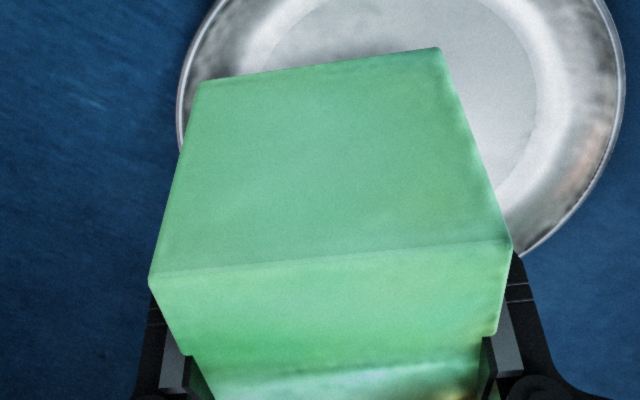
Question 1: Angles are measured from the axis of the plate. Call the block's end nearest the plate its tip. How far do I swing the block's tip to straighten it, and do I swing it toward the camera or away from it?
6°, away from the camera
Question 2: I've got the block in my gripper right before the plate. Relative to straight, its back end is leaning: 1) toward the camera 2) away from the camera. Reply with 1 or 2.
2
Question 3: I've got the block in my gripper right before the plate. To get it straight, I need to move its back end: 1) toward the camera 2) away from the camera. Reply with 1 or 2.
1
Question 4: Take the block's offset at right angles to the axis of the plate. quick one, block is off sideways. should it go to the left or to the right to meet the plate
to the right
